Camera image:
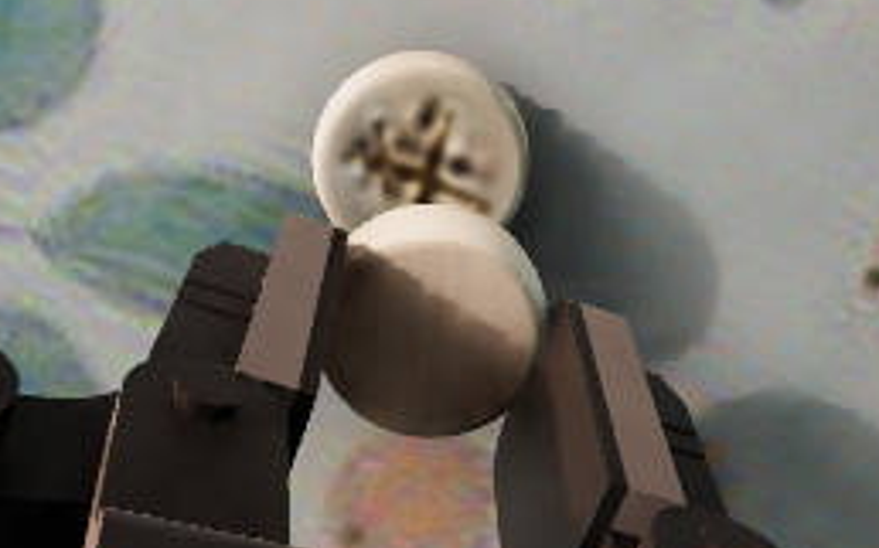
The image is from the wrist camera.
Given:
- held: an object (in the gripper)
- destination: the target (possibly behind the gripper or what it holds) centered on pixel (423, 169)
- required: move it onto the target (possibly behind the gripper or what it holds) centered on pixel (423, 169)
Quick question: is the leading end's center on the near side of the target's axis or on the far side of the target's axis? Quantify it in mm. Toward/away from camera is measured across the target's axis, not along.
13.5 mm to the far side
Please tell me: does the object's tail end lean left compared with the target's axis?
Yes
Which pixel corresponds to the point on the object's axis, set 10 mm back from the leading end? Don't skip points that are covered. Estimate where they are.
(430, 342)
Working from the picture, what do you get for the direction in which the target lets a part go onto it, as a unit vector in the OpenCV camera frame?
[-0.04, -0.26, 0.96]
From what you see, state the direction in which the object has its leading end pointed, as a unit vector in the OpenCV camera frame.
[0.01, -0.37, 0.93]
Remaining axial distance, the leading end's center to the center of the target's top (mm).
Hard to tell when looking along the axis: probably 0 to 14 mm. A look from the side would help.
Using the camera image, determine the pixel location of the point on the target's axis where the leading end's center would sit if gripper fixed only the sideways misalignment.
(425, 181)
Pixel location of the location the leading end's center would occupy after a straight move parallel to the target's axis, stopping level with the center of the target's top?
(427, 285)
